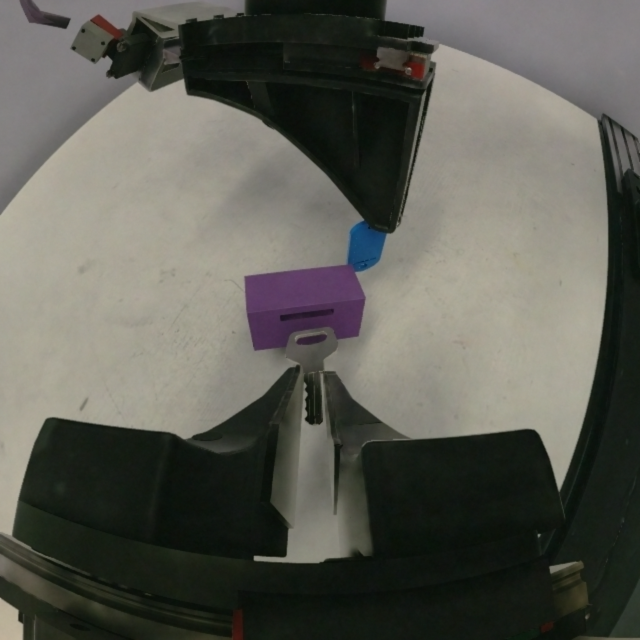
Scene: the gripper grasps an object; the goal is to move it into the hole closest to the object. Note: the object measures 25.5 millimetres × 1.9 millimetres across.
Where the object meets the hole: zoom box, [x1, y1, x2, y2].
[210, 290, 400, 480]
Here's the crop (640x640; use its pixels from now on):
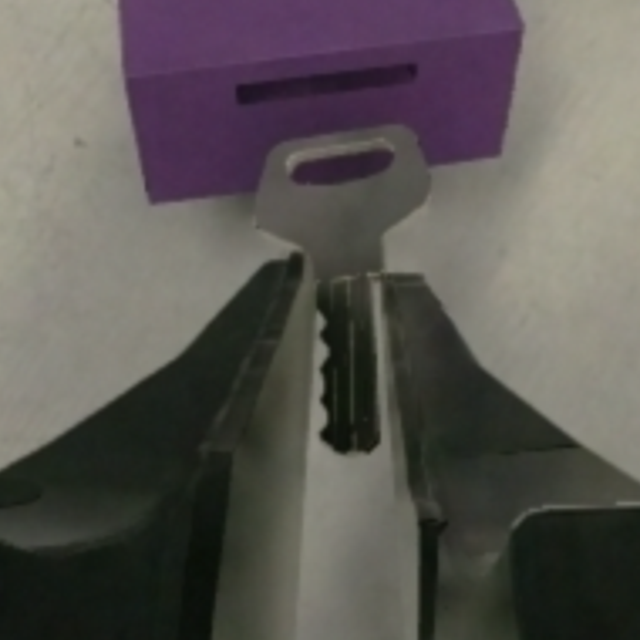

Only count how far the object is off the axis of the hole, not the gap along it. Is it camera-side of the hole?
Yes.

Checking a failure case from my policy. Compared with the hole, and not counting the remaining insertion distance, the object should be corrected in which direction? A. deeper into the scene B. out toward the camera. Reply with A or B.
A
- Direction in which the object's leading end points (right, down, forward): [-0.03, -0.74, 0.68]
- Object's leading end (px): (341, 135)
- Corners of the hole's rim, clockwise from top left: (235, 85), (417, 62), (415, 82), (236, 105)

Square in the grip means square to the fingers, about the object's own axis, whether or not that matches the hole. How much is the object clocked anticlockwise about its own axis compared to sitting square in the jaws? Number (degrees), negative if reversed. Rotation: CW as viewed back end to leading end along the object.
9.5
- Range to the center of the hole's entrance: 17.2 cm
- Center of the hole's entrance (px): (327, 83)

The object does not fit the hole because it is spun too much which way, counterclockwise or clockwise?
counterclockwise
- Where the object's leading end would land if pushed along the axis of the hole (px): (326, 74)

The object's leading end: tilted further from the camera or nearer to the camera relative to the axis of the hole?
Further
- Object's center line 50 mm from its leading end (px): (349, 453)

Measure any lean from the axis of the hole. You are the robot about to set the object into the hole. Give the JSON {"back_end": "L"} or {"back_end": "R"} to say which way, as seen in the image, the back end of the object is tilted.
{"back_end": "L"}
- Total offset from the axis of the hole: 2.0 mm
